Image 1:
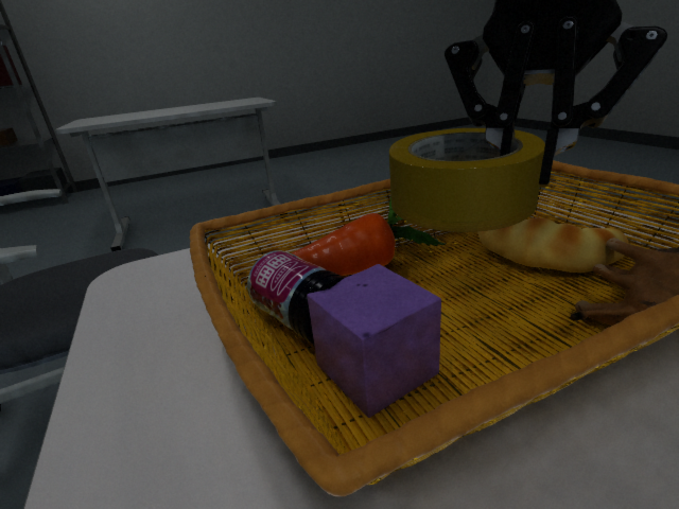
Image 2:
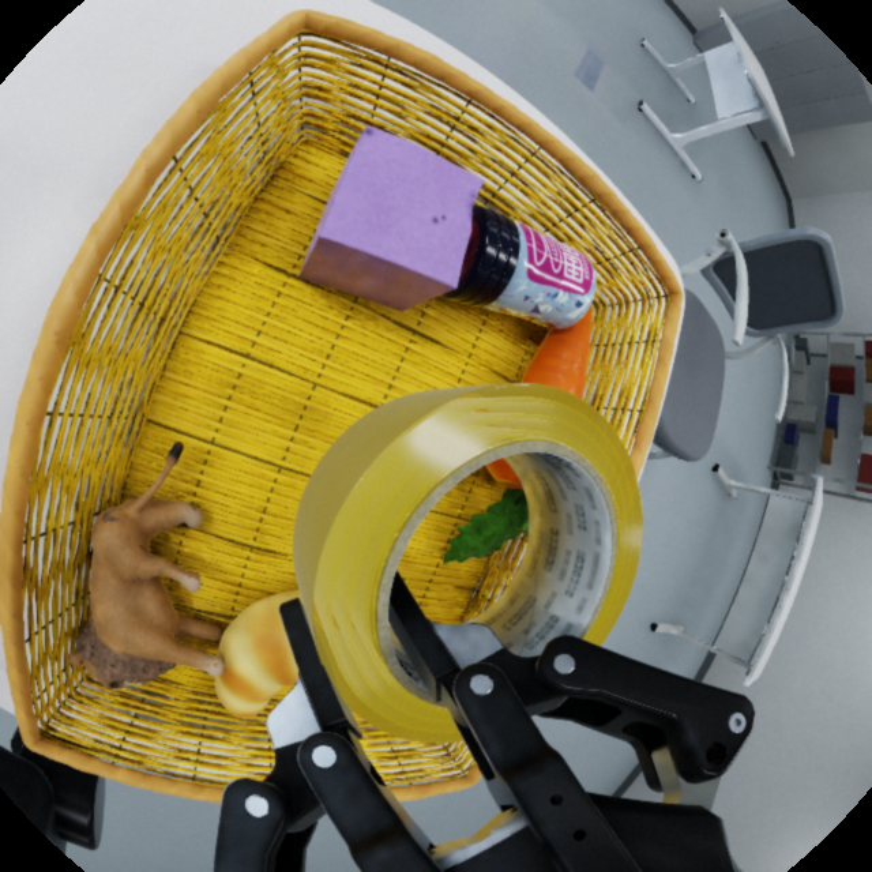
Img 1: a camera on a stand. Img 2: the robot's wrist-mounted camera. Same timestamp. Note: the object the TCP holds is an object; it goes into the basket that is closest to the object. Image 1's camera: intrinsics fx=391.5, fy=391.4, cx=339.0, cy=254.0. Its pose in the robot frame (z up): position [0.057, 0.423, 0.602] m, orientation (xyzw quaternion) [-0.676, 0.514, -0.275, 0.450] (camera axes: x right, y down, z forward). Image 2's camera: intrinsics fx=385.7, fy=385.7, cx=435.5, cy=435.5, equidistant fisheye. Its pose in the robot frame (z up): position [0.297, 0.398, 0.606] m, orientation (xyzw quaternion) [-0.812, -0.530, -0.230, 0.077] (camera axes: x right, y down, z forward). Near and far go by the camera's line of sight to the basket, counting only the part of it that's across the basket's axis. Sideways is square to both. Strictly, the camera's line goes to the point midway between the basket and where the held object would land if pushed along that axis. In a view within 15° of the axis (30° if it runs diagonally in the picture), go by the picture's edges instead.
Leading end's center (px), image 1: (460, 201)
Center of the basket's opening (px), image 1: (465, 222)
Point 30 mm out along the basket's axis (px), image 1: (467, 185)
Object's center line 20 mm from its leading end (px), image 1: (461, 177)
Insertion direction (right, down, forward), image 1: [0.09, 0.89, 0.44]
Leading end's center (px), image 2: (446, 542)
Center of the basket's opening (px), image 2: (404, 499)
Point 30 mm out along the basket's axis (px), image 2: (442, 525)
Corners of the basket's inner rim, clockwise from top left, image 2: (328, 2), (680, 288), (473, 788), (34, 745)
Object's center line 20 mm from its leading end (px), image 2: (474, 560)
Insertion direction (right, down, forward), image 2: [-0.46, -0.12, 0.88]
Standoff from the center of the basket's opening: 11.3 mm
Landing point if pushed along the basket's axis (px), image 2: (433, 532)
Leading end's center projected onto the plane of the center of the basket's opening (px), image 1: (459, 214)
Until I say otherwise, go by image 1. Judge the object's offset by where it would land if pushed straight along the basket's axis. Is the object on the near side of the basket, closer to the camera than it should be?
No
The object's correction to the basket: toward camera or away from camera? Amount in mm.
Toward camera, 18.7 mm.
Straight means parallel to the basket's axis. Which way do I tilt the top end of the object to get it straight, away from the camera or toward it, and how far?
Away from the camera, 3 degrees
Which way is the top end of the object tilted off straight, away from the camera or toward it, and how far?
Toward the camera, 3 degrees
